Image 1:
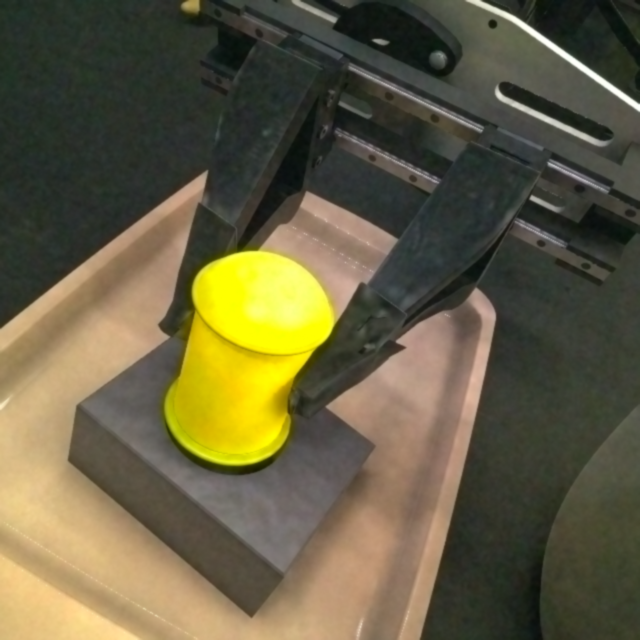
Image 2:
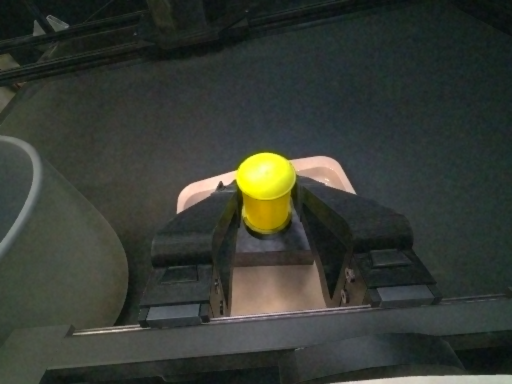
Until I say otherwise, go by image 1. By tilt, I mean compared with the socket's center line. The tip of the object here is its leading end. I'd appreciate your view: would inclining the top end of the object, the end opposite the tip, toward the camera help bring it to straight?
Yes
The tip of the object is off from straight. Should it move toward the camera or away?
away
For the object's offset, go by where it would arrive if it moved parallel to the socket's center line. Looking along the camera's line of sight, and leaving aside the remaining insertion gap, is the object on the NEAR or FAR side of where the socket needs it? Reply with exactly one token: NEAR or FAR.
NEAR
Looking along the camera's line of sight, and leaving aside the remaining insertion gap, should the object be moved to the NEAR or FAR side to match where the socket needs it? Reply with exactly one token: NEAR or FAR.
FAR
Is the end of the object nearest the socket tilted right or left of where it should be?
right
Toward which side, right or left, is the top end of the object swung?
left
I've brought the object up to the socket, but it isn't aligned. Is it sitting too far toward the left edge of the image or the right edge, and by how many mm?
The left edge, 1 mm
